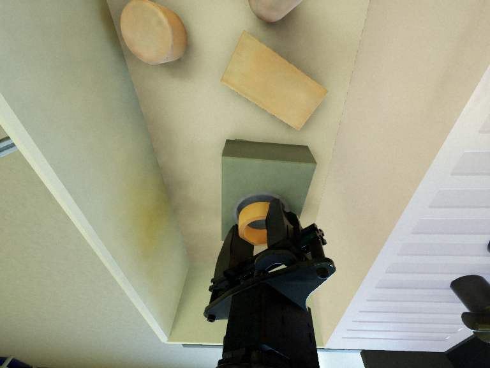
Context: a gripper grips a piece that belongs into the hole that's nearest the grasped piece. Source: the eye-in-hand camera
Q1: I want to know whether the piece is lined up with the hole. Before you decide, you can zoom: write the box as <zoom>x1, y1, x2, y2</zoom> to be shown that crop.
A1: <zoom>220, 160, 320, 260</zoom>
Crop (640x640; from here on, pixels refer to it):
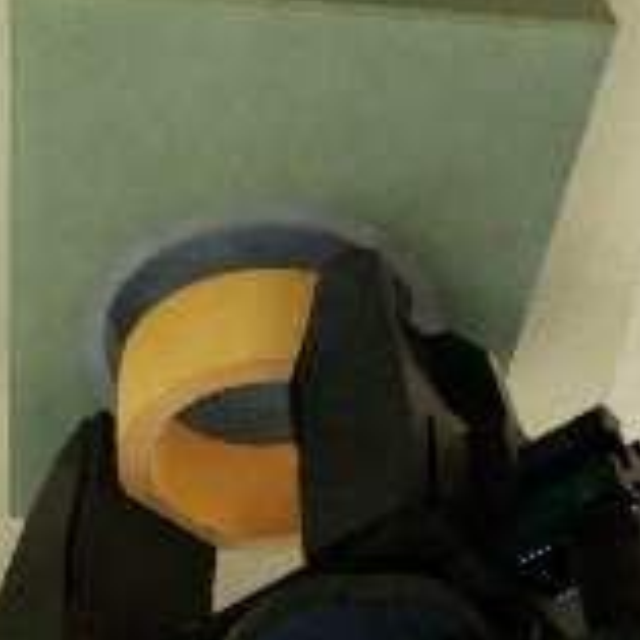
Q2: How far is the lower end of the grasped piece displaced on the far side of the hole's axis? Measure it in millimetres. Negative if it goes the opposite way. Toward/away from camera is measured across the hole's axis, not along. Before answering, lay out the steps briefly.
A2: Leading end at (264, 373), hole at (261, 347)
Gap along the axis ≈ 2.6 mm
Pushed straight in, it lands at (264, 360)
Its miss has a component of 13.3 px farther from the camera
Scale that way ≈ 5.15 px/mm
Offset = 13.3 / 5.15 = 2.6 mm
=> 2.6
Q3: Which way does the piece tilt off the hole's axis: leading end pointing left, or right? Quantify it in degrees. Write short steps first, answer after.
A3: Leading end at (264, 373)
10 mm back along its center line: (269, 430)
If it were straight, that would be at (267, 426)
The difference has a component of 1.6 px right
At about 7.5 px/mm, that's 1.6 / 7.5 = 0.2 mm
Its back end leans asin(0.2 / 10) = 1° that way, so its leading end points left
=> left, 1 degree
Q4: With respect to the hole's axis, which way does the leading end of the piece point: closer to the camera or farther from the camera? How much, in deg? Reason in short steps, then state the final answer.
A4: Leading end at (264, 373)
10 mm back along its center line: (269, 430)
If it were straight, that would be at (267, 426)
The difference has a component of 3.3 px farther from the camera
At about 5.18 px/mm, that's 3.3 / 5.18 = 0.6 mm
Its back end leans asin(0.6 / 10) = 3° that way, so its leading end points closer to the camera
=> closer, 3 degrees
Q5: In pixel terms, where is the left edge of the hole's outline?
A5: (103, 352)
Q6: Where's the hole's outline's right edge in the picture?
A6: (422, 341)
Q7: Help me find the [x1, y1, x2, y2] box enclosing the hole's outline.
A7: [103, 223, 422, 454]
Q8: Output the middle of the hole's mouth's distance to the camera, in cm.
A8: 18.2 cm
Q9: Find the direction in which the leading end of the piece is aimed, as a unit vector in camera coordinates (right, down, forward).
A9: [0.01, -0.63, 0.78]
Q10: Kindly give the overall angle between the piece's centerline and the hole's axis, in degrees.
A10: 4 degrees
